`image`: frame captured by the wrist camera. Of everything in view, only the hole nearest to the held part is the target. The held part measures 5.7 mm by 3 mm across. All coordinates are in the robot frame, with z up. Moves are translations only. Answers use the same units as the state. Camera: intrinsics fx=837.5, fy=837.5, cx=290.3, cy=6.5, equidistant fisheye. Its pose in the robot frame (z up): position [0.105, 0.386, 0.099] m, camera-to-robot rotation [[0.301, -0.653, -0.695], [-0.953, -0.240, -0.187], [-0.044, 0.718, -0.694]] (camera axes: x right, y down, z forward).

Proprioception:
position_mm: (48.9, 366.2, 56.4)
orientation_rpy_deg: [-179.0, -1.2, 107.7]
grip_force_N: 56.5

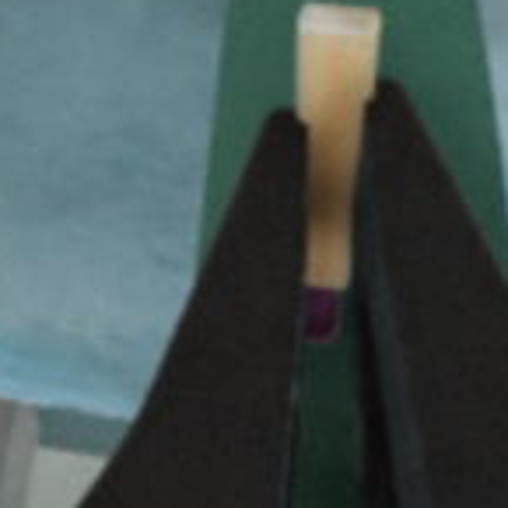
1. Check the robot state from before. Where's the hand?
(48.9, 366.2, 56.4)
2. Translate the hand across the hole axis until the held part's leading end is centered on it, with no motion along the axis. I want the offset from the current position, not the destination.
(-1.4, 4.0, -0.3)
